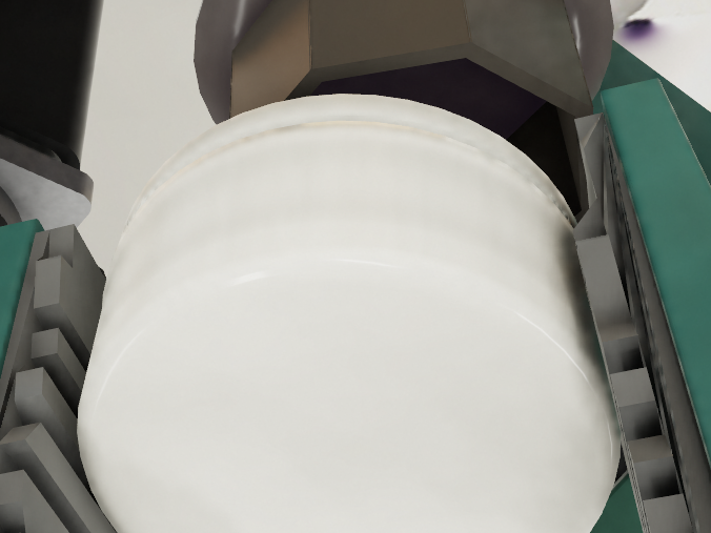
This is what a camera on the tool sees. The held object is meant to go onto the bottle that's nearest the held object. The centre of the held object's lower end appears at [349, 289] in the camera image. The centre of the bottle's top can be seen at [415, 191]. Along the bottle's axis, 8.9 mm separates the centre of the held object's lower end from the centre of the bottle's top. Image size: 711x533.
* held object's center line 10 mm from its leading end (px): [347, 379]
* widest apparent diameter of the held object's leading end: 470 px
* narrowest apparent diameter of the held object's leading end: 360 px
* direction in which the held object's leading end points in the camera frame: [0.06, -0.57, 0.82]
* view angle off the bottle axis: 46°
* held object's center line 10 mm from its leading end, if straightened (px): [357, 395]
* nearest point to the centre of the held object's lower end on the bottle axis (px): [426, 273]
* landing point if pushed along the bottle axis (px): [343, 207]

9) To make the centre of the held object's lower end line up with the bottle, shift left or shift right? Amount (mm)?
6 mm right

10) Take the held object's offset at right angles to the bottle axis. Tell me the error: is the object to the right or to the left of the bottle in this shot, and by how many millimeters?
To the left, 6 millimeters

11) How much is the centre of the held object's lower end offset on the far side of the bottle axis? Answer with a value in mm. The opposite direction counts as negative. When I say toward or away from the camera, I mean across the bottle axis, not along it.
1

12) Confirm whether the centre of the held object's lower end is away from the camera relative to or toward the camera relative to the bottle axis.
away

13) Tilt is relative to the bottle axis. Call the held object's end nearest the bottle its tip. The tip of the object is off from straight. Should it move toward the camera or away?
toward

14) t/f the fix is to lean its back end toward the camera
false

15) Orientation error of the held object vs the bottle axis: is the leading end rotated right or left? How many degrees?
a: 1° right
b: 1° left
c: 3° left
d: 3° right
d

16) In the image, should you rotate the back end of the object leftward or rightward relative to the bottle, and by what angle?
Rightward, 3°
